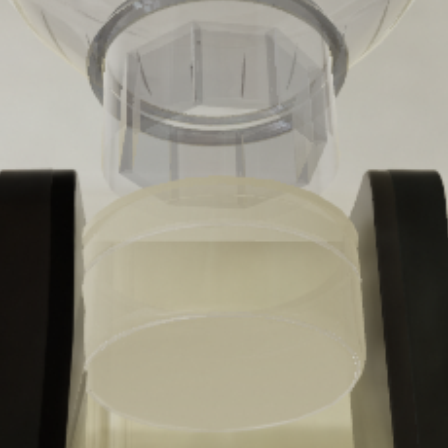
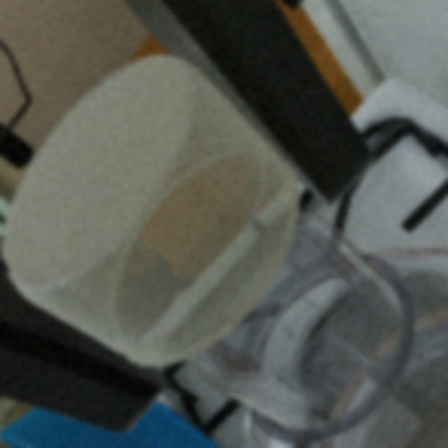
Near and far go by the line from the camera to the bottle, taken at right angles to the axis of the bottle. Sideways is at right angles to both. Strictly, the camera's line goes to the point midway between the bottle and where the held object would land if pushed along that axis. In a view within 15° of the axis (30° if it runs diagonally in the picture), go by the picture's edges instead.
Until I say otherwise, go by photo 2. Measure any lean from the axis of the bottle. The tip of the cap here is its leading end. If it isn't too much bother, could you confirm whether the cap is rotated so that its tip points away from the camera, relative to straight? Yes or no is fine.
No

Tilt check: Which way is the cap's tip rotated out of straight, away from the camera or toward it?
The tip is rotated 3° toward the camera.

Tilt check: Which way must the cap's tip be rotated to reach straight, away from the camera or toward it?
The tip must be rotated 3° away from the camera.

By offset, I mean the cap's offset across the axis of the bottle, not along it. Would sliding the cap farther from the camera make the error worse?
Yes

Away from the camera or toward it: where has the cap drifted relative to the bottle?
Away from it

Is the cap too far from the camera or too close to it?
Too far from the camera, by 0.7 mm.
